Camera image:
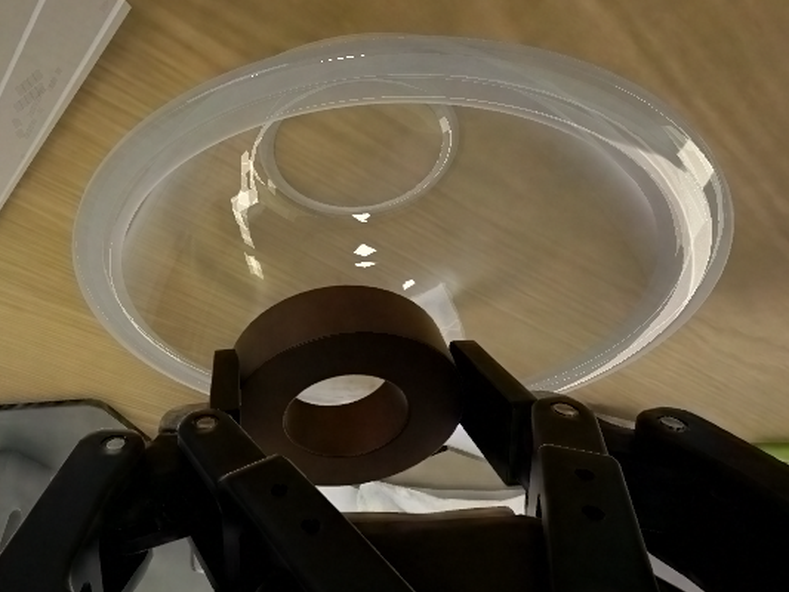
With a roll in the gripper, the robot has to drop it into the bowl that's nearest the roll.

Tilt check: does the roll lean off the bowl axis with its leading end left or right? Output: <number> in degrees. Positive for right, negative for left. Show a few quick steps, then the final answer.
Leading end at (335, 367)
10 mm back along its center line: (341, 393)
If it were straight, that would be at (335, 398)
The difference has a component of 5.6 px right
At about 3.46 px/mm, that's 5.6 / 3.46 = 1.6 mm
Its rear end leans asin(1.6 / 10) = 9° that way, so its leading end points left
Answer: -9

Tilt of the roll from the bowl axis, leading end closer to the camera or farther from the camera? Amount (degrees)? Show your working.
If it were straight, the roll would be seen about 64° from end-on
It's seen about 49° from end-on
Its rear end leans 64 - 49 = 15° closer to the camera, so its leading end points farther from the camera
Answer: 15° farther

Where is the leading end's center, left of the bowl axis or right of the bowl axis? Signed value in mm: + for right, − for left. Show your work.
Leading end at (335, 367), bowl at (367, 315)
Gap along the axis ≈ 11.6 mm
Pushed straight in, it lands at (334, 333)
Its miss has a component of 34.0 px left
Scale that way ≈ 3.27 px/mm
Offset = 34.0 / 3.27 = 10.4 mm
Answer: -10.4

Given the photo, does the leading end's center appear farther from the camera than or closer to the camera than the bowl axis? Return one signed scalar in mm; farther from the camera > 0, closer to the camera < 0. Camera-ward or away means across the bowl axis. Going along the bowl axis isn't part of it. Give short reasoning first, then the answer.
Leading end at (335, 367), bowl at (367, 315)
Gap along the axis ≈ 11.6 mm
Pushed straight in, it lands at (334, 333)
Its miss has a component of 17.9 px farther from the camera
Scale that way ≈ 1.66 px/mm
Offset = 17.9 / 1.66 = 10.8 mm
Answer: +10.8
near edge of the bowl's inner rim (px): (367, 99)
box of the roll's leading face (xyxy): [228, 283, 443, 434]
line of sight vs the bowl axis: 59°
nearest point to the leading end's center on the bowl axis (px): (370, 350)
